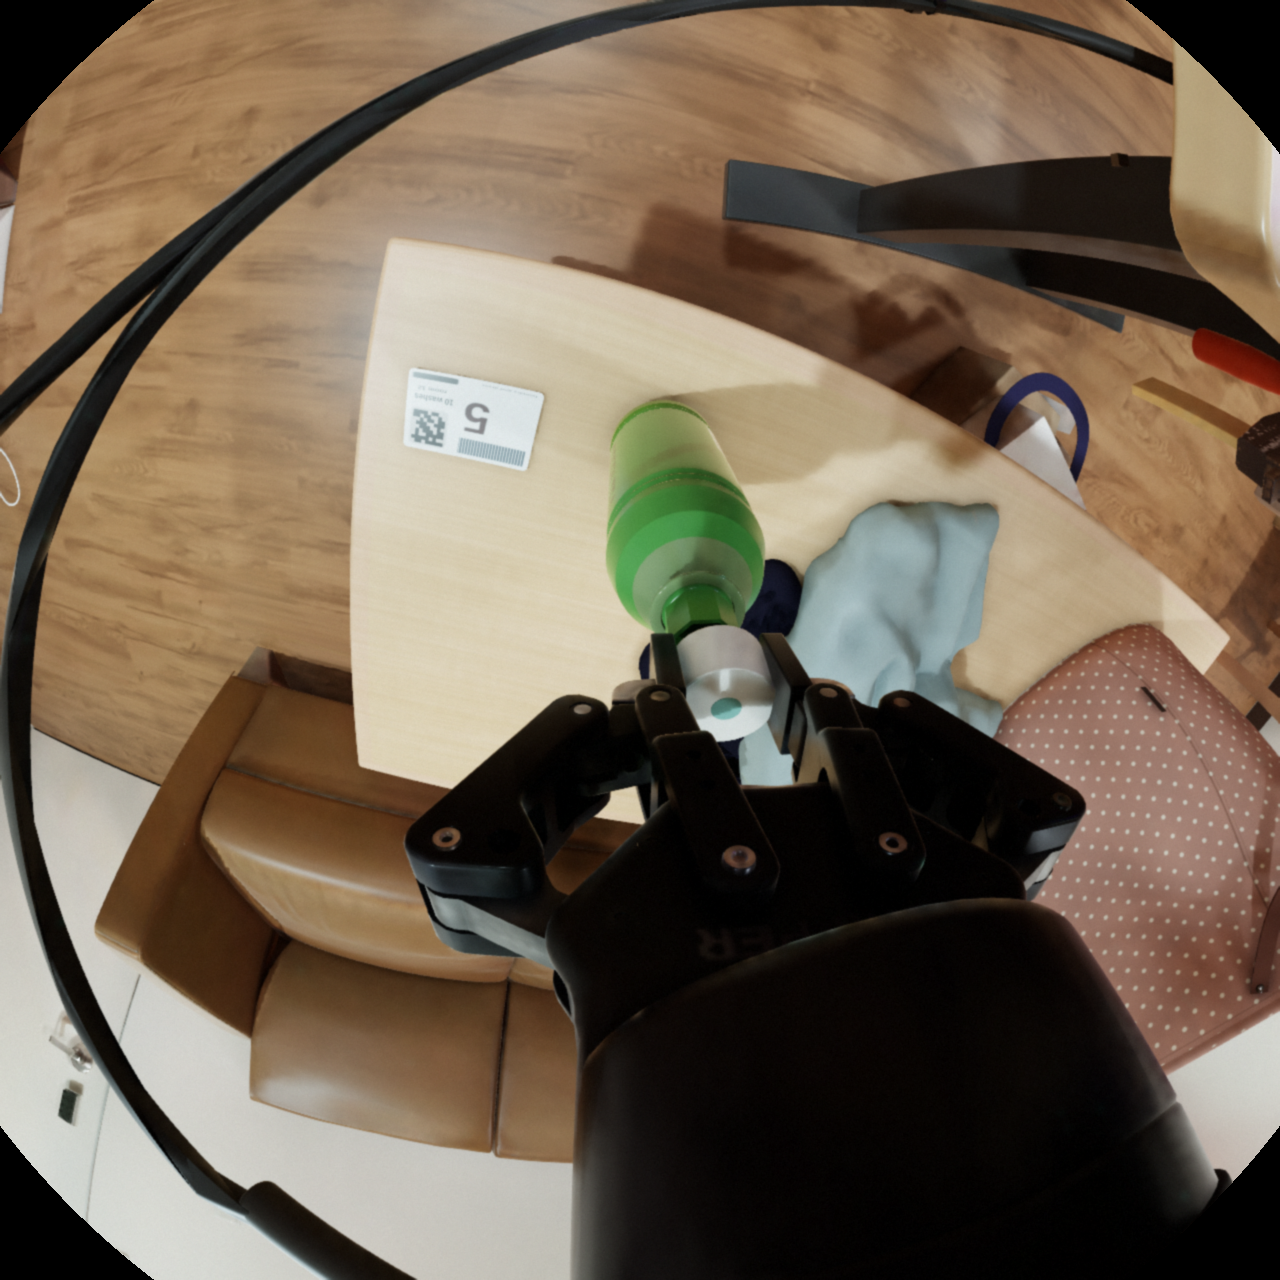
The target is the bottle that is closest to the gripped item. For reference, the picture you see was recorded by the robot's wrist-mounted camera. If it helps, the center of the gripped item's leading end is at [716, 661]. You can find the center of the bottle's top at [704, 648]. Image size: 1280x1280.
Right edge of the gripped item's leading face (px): [763, 652]
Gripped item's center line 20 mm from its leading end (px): [726, 707]
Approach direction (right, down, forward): [-0.03, -0.62, 0.79]
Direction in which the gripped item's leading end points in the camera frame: [-0.04, -0.62, 0.78]
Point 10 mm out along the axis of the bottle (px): [708, 669]
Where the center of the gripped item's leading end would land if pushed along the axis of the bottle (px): [714, 650]
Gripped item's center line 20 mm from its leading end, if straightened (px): [725, 706]
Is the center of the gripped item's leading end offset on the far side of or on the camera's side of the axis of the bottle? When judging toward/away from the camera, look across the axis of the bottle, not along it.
Far side
